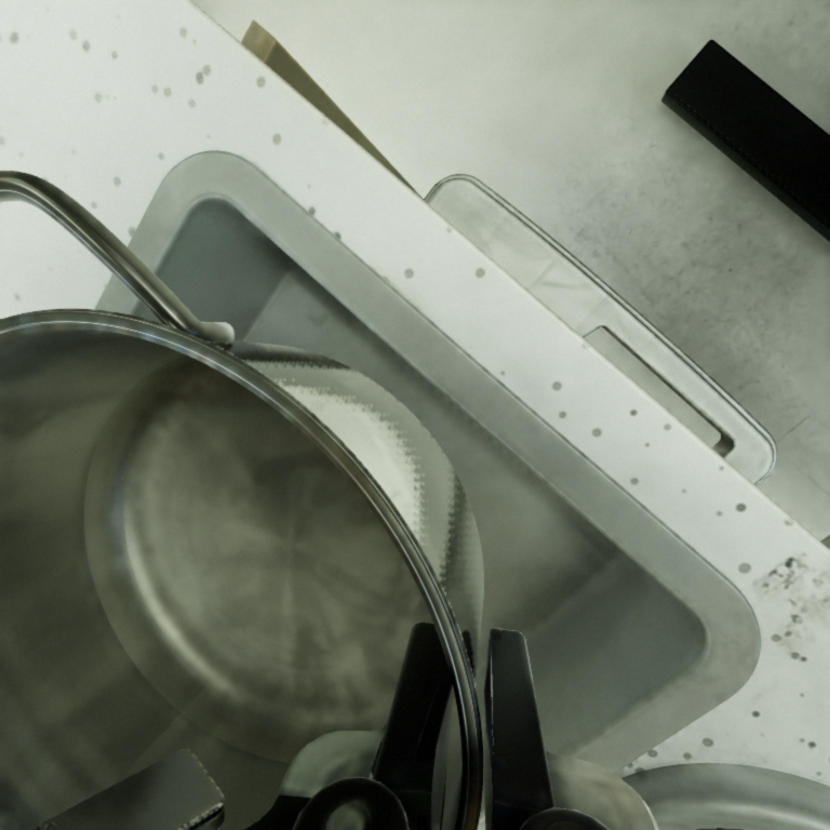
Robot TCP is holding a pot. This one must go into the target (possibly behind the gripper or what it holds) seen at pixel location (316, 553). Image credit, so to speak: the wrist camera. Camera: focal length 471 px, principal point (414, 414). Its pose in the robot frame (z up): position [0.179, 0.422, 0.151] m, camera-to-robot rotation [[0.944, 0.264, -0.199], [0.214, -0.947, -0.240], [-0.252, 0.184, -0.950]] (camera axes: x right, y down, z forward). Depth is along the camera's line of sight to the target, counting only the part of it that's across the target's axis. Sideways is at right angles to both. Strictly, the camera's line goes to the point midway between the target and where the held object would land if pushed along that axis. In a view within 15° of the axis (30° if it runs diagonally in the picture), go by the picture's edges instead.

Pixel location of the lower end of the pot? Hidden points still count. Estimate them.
(289, 542)

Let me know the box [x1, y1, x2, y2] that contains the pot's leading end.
[145, 369, 461, 701]

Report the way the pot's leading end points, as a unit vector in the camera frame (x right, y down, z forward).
[0.26, -0.16, 0.95]

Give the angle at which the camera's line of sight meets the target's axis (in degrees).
37.5 degrees

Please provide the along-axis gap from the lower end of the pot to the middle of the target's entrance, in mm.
31.7 mm

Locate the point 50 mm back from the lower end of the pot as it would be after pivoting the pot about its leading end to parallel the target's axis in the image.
(162, 654)

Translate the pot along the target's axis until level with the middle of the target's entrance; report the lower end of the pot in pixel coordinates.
(333, 504)

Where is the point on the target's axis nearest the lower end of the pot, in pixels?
(270, 600)

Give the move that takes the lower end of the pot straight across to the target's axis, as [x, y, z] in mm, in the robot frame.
[-3.2, -21.5, 0.0]

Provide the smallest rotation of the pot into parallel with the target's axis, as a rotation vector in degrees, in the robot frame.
[1, 1, 0]

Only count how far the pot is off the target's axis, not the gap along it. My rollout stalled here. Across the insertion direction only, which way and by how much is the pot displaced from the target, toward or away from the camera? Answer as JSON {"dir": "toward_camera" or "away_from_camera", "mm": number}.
{"dir": "toward_camera", "mm": 20.0}

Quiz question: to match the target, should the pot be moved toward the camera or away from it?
Away from it

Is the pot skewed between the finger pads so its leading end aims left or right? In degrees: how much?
right, 6.8 degrees

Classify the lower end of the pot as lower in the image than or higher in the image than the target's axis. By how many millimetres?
higher, 8.6 mm

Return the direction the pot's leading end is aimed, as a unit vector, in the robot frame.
[0.01, -0.02, -1.00]

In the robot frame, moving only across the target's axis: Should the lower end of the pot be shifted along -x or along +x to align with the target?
-x

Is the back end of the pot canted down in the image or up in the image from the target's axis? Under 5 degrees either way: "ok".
ok
